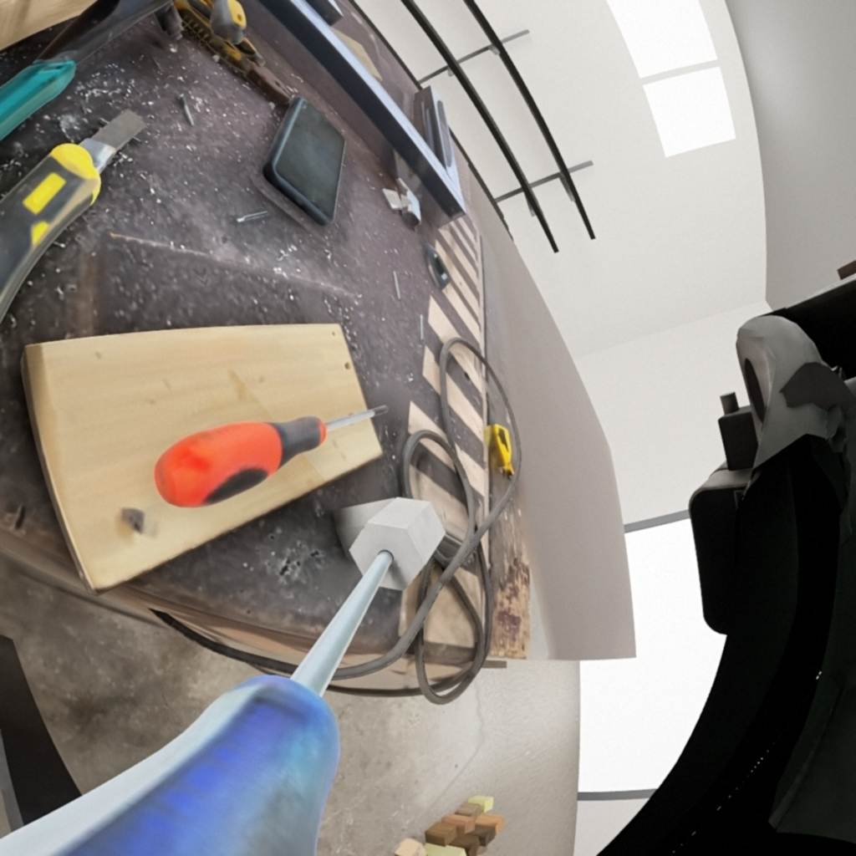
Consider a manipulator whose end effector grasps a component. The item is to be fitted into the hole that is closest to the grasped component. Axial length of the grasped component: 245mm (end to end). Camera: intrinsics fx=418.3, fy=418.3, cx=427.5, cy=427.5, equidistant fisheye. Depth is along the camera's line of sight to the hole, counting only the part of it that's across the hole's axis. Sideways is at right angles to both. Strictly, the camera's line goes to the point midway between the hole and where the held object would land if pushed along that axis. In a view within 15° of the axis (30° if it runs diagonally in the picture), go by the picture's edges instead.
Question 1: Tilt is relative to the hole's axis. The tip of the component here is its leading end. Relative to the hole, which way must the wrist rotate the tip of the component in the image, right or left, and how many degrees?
Right, 4 degrees

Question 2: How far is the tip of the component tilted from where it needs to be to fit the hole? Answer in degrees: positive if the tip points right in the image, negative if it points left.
-4°

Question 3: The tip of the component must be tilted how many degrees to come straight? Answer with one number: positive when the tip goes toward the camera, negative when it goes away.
+16°

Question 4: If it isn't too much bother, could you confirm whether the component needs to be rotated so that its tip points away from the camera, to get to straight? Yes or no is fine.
No

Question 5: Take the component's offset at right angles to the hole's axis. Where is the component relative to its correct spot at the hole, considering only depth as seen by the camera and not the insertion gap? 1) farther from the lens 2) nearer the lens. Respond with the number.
2

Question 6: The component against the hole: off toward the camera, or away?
toward the camera
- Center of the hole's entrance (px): x=385, y=557
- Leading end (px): x=385, y=557
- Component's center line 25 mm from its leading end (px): x=378, y=571
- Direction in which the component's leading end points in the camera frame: [0.03, 0.06, 1.00]
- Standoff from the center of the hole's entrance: 3.3 mm
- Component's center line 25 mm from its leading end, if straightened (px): x=365, y=579
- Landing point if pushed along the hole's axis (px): x=387, y=554
